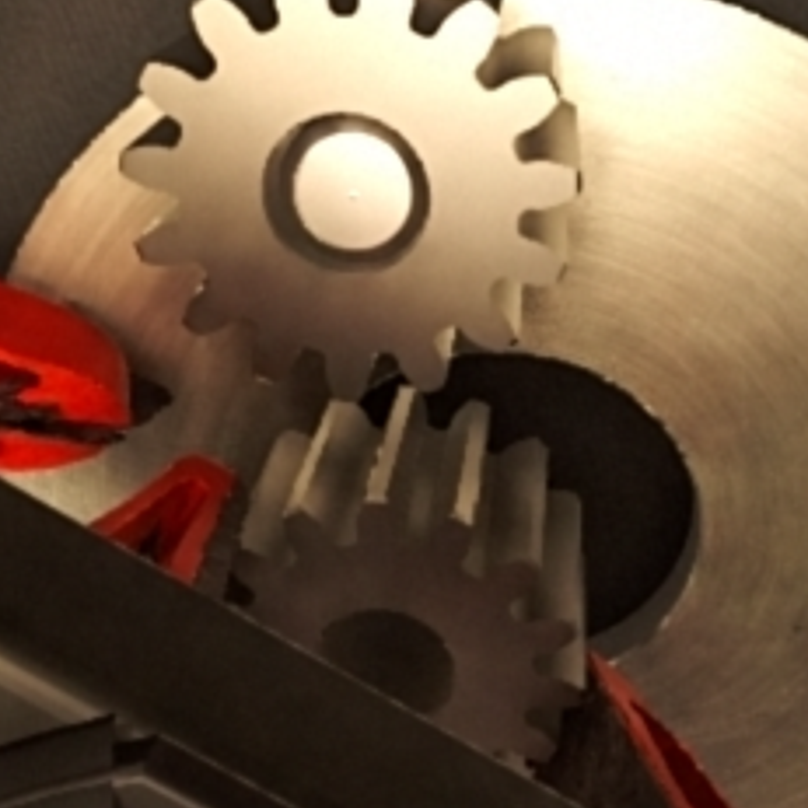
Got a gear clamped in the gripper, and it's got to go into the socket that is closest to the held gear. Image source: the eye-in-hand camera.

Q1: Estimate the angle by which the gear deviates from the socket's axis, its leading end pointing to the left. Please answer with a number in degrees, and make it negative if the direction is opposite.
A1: -1
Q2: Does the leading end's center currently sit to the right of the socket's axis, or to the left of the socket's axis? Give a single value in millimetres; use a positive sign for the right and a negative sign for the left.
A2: -10.4
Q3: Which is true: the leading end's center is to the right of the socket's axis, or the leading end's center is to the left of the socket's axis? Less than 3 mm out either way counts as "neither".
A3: left
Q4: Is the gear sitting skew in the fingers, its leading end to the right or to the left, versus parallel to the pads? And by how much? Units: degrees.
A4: 0°
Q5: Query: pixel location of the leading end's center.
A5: [414, 537]
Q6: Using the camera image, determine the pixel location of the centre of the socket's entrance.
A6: [497, 532]
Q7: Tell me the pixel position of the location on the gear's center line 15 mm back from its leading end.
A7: [397, 609]
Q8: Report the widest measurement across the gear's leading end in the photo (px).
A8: 338
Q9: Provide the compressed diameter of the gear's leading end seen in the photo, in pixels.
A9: 281
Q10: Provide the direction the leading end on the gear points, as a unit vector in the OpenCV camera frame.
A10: [0.14, -0.44, 0.88]
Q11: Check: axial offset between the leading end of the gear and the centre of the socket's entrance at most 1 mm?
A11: no
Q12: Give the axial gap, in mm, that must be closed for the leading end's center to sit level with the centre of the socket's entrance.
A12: 4.3 mm
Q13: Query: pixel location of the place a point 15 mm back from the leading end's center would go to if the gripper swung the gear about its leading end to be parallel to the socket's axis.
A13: [400, 610]
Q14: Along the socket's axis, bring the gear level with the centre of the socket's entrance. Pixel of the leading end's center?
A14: [417, 519]
